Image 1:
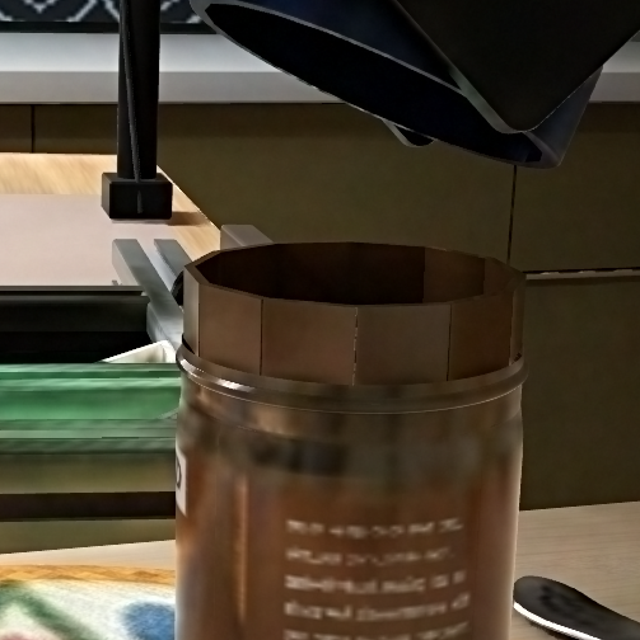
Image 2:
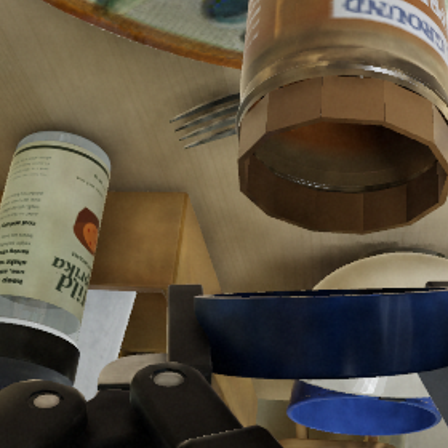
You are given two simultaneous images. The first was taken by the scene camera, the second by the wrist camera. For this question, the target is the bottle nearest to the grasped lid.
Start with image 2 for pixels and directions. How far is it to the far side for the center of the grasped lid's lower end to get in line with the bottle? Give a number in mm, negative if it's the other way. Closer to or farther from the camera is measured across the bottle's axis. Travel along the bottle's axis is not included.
0
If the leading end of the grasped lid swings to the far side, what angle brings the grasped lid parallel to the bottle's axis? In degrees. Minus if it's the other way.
25
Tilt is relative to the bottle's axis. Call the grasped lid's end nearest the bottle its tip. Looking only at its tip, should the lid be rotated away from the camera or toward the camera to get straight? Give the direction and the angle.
Away from the camera, 25°
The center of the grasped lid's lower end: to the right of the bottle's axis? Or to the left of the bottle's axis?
left
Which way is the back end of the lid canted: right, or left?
It's canted right.
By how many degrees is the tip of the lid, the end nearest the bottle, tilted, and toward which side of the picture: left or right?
5° to the left
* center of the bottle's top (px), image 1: [354, 268]
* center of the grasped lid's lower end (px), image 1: [371, 85]
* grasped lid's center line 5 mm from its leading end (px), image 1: [388, 49]
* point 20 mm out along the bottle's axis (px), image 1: [361, 115]
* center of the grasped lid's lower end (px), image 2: [327, 292]
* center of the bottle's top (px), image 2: [344, 183]
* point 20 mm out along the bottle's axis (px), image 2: [341, 273]
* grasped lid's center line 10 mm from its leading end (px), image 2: [328, 344]
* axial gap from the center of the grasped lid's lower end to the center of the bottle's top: 24 mm
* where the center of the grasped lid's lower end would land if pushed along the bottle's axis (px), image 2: [332, 183]
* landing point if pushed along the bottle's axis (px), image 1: [362, 271]
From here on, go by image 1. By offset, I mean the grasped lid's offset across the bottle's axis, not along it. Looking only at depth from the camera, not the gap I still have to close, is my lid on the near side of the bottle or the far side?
It's on the near side.
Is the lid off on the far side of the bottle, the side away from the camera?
No
